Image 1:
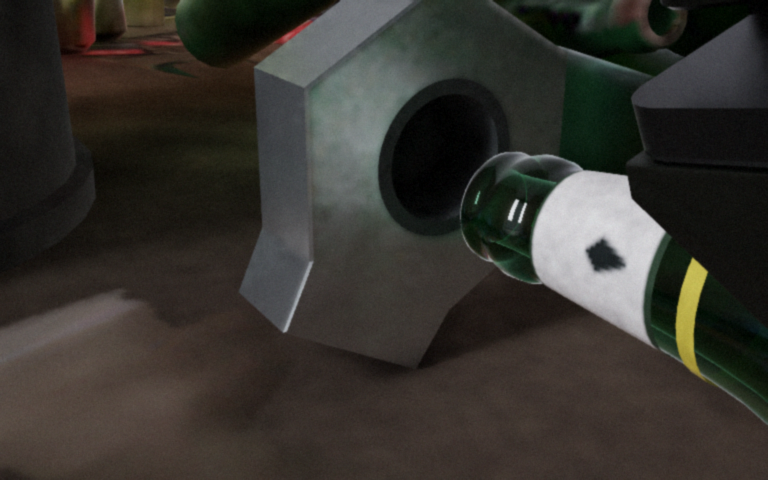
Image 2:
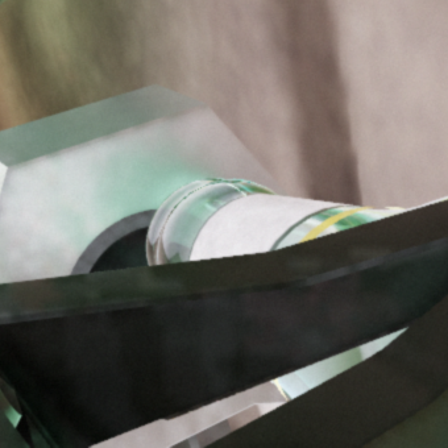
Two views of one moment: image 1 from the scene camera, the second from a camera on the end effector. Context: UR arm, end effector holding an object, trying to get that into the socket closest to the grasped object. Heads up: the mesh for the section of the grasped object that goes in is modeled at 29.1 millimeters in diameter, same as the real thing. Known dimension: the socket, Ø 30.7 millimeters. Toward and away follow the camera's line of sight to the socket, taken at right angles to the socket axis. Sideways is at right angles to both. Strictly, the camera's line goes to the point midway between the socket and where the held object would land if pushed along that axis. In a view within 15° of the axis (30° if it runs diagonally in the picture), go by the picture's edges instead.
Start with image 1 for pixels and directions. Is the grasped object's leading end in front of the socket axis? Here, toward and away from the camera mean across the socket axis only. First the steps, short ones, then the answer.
Image 1: leading end at (497, 204), socket at (446, 159)
Image 2: leading end at (203, 239), socket at (151, 296)
Let g be the gap along the axis, d the offset away from image 1's camera, and s the offset downward in image 1
s ≈ 4.8 mm
In image 1 it looks 15.4 mm out along the axis: 0.64 g + 0.77 d - 0.01 s = 15.4
In image 2 it looks 1.4 mm out along the axis: 0.52 g - 0.39 d + 0.76 s = 1.4
Solving: g = 6.6 mm, d = 14.6 mm
=> No
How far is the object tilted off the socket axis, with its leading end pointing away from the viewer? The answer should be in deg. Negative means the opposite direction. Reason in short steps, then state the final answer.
If it were straight, the object would be seen about 44° from end-on
It's seen about 48° from end-on
Its tail end leans 48 - 44 = 4° away from the viewer, so its leading end points toward the viewer
=> -4
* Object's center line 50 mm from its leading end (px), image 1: (678, 267)
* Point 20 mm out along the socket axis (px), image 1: (501, 182)
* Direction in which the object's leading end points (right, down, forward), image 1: [-0.61, -0.28, 0.74]
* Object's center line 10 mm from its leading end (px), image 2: (224, 249)
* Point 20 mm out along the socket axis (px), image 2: (195, 328)
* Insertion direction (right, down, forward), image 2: [-0.61, -0.22, 0.76]
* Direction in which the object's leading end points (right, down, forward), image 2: [-0.57, -0.14, 0.81]
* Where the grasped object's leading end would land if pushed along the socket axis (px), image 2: (189, 231)
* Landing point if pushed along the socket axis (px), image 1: (480, 196)
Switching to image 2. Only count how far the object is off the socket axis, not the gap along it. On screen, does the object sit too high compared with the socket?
Yes
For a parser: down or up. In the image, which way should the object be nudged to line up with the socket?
down
